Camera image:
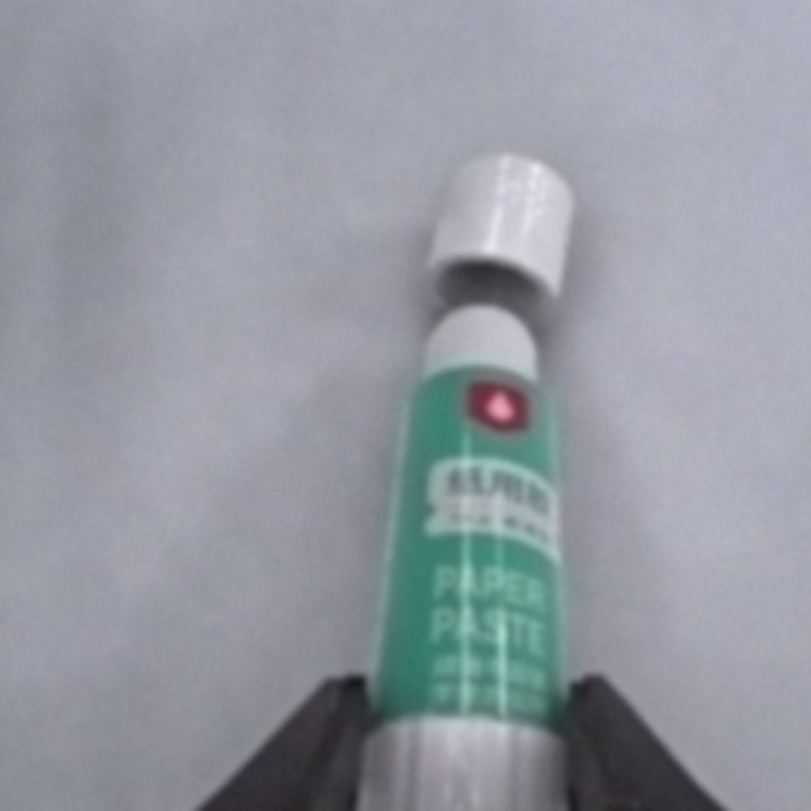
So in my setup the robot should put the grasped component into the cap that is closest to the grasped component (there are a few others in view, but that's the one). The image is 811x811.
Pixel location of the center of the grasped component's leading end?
(481, 342)

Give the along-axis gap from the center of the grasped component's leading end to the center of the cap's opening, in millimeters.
10.1 mm

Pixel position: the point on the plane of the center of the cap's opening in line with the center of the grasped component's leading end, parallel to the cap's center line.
(491, 297)

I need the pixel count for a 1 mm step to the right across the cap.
5.3

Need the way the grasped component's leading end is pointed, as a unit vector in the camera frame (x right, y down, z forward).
[0.06, -0.73, 0.68]

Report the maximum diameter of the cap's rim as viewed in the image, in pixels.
111 px

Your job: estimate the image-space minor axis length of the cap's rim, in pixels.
61 px

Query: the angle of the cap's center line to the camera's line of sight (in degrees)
56°

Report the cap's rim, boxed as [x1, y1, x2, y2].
[435, 260, 544, 325]

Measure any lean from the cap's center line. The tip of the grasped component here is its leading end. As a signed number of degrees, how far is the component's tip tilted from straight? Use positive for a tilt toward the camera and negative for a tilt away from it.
-19°

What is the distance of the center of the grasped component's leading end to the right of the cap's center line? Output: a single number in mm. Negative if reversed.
+0.5

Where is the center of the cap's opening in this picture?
(489, 294)

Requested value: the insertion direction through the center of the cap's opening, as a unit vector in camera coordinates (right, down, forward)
[0.21, -0.89, 0.40]

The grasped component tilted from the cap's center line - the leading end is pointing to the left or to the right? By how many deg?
left, 7°
